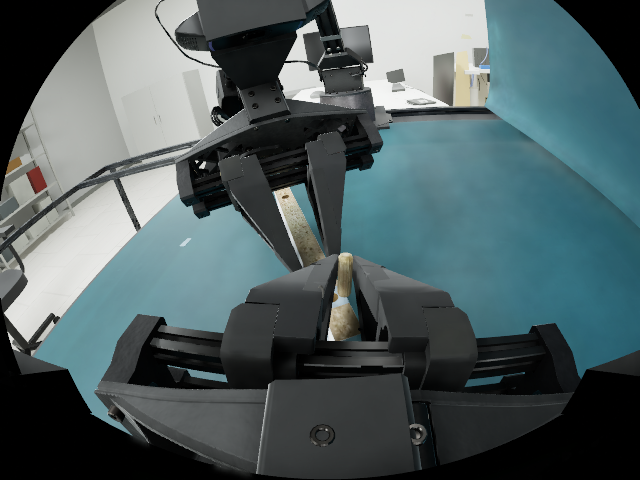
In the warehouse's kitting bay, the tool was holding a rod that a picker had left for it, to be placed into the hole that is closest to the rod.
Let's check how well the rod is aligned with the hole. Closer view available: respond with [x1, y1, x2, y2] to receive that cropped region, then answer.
[290, 230, 390, 330]
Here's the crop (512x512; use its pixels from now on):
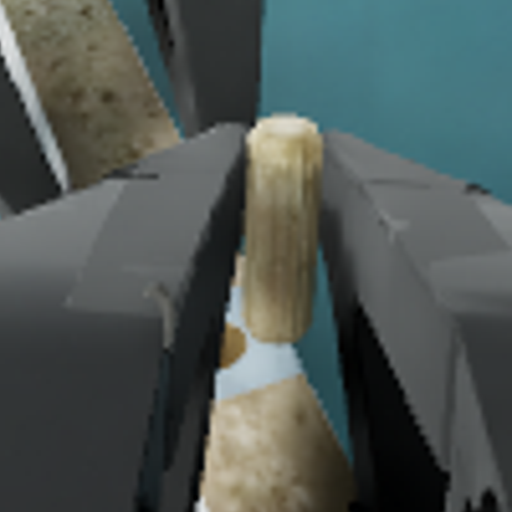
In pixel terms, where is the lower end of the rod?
(276, 330)
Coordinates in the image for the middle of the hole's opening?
(213, 346)
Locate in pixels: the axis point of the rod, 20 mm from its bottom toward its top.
(284, 168)
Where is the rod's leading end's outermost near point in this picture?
(282, 349)
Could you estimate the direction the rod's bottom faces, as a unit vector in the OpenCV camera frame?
[-0.01, 0.93, 0.36]
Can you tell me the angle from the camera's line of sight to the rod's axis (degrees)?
59.1°
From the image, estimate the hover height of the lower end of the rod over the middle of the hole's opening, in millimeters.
4.7 mm
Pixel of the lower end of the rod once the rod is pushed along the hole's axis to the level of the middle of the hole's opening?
(281, 360)
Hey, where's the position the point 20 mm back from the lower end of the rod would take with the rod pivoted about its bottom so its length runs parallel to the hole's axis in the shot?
(254, 193)
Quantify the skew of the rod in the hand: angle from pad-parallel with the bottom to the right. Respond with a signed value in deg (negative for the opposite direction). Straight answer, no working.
0.0
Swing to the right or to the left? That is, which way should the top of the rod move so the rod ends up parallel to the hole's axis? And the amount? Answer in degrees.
Left, 10.8°
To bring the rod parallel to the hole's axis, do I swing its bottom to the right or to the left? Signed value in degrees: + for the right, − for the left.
10.8
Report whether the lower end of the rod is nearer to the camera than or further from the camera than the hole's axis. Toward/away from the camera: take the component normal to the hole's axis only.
Nearer
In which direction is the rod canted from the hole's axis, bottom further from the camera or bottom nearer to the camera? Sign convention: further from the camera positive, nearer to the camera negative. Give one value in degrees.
-12.0
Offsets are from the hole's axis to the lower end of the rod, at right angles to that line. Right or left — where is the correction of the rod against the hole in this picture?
Left
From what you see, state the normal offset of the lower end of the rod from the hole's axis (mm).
8.5 mm
